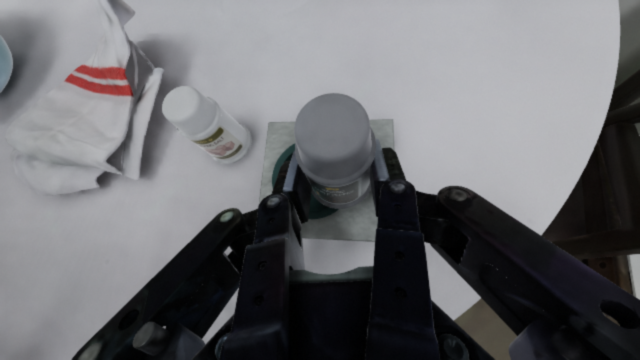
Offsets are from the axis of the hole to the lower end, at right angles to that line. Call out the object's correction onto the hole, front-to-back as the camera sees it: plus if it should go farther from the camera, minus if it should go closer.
+7.5 mm
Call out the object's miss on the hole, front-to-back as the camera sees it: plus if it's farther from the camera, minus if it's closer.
-7.5 mm
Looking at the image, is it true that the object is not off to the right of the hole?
No
